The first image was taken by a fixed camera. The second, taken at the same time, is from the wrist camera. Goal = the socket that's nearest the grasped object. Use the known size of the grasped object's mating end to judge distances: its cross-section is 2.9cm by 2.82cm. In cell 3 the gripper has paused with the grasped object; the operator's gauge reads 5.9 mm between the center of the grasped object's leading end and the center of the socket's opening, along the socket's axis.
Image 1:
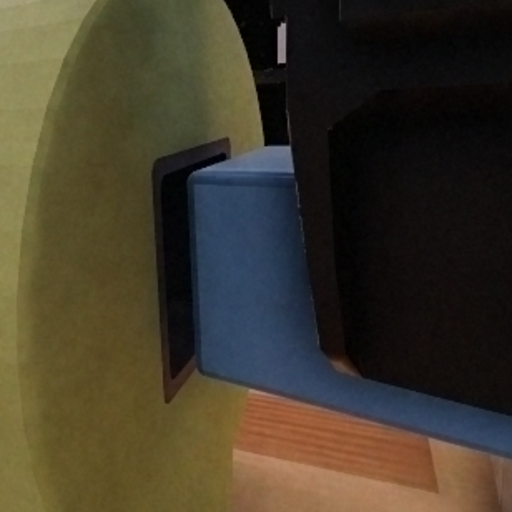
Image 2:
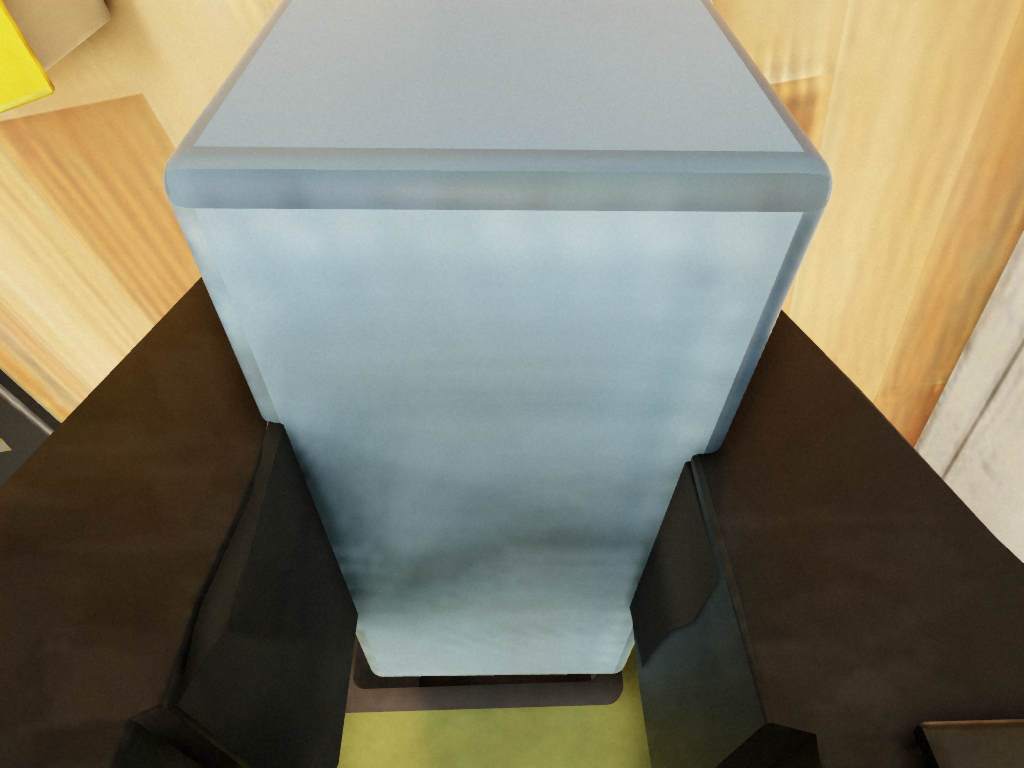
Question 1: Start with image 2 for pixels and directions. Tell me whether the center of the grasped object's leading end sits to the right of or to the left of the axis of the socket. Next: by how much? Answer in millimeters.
3 mm right
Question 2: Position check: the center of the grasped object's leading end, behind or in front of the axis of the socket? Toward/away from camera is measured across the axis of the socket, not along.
In front
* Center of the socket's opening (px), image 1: [202, 253]
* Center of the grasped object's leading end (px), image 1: [230, 248]
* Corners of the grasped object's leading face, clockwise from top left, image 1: [182, 171], [261, 145], [265, 304], [192, 377]
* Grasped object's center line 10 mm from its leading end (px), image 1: [296, 257]
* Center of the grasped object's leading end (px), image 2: [498, 559]
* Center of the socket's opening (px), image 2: [478, 565]
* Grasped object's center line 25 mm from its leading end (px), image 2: [500, 435]
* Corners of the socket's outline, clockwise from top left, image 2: [385, 476], [581, 465], [601, 681], [350, 689]
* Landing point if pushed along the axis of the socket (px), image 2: [502, 579]
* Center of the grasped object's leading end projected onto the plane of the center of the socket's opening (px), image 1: [194, 245]
